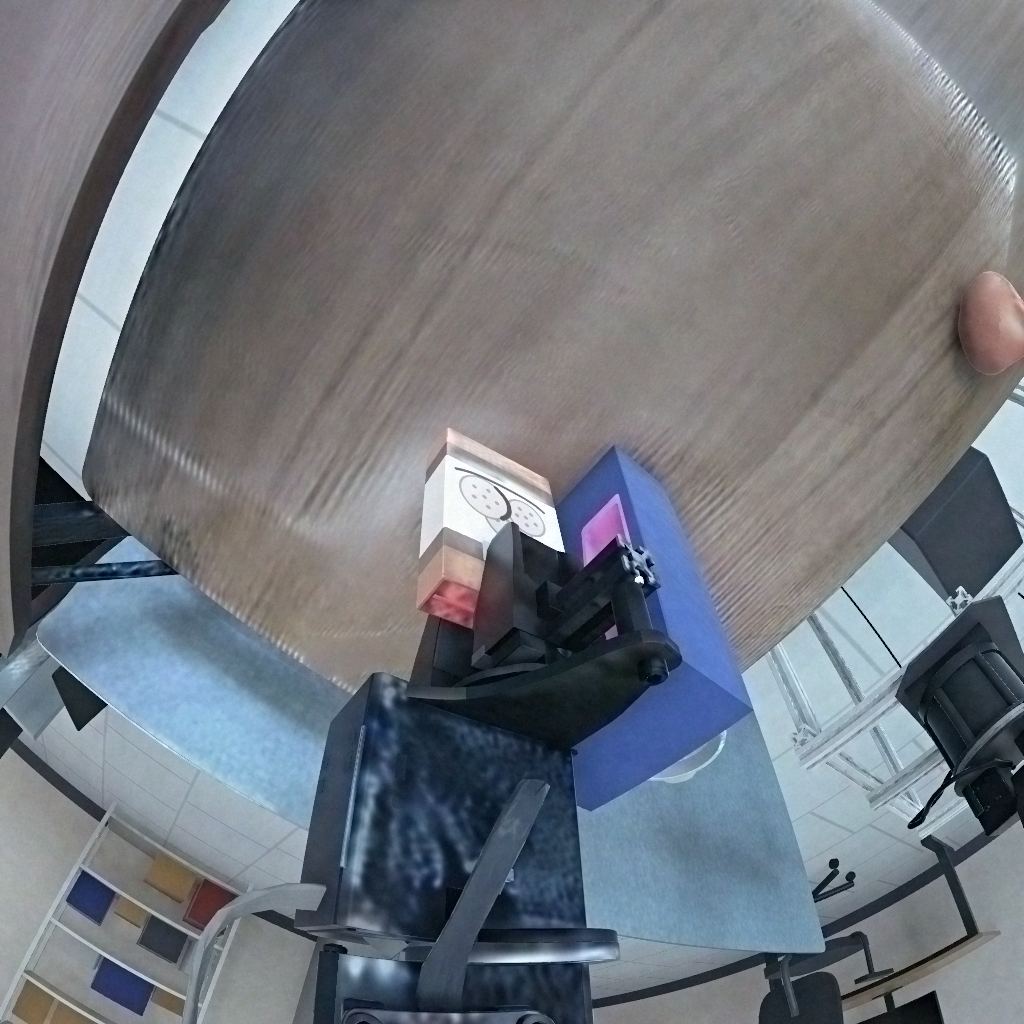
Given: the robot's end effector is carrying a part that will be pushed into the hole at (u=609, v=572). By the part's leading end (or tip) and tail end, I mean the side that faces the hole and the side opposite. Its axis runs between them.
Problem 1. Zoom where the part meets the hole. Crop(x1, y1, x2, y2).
crop(360, 470, 720, 830)
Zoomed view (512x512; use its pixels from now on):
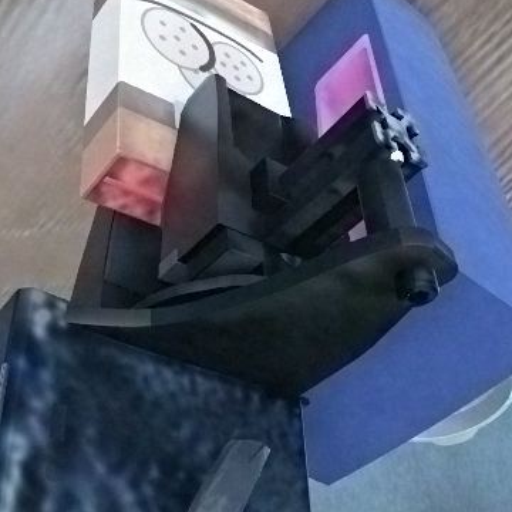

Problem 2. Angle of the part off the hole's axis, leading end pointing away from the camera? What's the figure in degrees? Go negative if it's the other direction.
12.4

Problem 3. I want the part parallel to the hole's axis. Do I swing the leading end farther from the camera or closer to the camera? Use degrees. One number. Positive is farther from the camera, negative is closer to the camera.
-12.4

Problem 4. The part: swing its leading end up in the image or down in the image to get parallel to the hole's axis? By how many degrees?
9.8° down

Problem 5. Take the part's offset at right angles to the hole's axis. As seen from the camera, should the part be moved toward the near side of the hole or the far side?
near

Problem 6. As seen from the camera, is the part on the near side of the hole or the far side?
far

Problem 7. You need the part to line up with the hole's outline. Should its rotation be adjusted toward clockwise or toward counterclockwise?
It should be adjusted toward counterclockwise.
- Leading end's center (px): (270, 122)
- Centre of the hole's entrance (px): (354, 146)
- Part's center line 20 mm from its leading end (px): (203, 92)
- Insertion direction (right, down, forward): [0.79, 0.58, 0.22]
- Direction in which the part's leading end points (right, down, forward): [0.82, 0.39, 0.42]
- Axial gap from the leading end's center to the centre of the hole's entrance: 1.52 cm
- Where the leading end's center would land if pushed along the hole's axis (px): (315, 155)
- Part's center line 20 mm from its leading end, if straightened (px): (206, 76)
